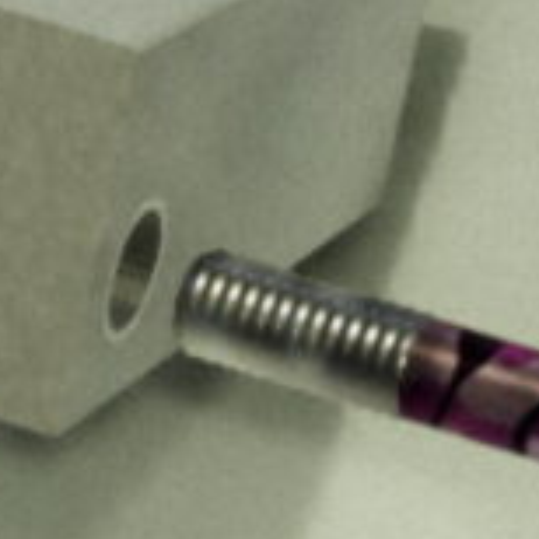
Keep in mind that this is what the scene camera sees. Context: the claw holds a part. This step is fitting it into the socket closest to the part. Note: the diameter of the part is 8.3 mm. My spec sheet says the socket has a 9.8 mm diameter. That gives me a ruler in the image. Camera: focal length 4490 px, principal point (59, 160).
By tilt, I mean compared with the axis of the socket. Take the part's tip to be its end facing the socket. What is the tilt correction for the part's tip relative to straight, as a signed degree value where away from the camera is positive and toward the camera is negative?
-5°
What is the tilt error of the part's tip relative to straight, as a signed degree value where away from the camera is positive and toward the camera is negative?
+5°
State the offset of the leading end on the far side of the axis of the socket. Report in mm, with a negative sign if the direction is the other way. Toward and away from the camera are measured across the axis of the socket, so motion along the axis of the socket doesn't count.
-5.0
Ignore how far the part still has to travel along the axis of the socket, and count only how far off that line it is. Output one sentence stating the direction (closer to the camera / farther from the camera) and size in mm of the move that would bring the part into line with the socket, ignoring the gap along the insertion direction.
Move it 5.0 mm farther from the camera.
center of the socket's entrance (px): (135, 270)
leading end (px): (193, 298)
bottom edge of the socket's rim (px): (115, 331)
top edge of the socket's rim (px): (154, 208)
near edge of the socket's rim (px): (117, 264)
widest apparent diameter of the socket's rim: 128 px
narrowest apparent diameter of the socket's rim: 37 px
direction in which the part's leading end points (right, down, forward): [-0.88, -0.27, 0.39]
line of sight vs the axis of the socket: 73 degrees
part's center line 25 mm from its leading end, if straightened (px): (505, 399)
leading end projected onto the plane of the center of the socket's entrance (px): (114, 273)
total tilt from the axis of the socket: 5 degrees
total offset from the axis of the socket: 5.1 mm
